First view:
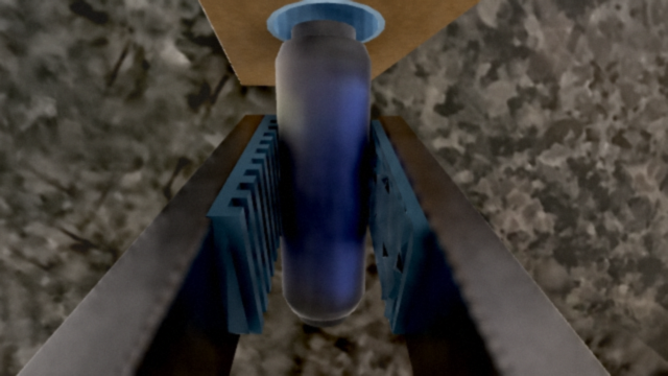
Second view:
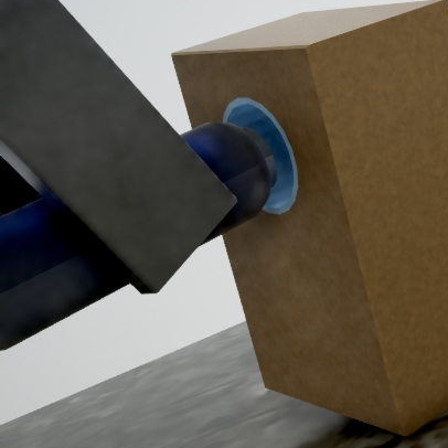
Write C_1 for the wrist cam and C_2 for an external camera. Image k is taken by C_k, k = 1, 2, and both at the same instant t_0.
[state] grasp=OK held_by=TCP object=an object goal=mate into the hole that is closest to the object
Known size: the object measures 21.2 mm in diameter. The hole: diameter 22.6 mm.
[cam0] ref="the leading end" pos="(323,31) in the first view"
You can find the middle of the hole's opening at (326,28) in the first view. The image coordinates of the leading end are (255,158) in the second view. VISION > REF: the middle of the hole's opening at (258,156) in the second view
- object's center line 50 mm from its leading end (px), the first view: (323,246)
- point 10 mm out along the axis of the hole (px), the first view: (326,76)
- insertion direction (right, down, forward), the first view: [-0.01, -0.99, -0.13]
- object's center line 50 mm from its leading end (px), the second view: (35,266)
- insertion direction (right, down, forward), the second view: [0.71, -0.34, 0.62]
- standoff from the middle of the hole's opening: 1 mm
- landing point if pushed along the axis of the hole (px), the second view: (257,157)
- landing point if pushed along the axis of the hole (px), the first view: (323,28)
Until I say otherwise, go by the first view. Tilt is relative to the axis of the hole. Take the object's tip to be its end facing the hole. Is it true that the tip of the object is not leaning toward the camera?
No
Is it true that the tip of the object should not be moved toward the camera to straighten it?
Yes
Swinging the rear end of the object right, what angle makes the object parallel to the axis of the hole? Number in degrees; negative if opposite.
1.1
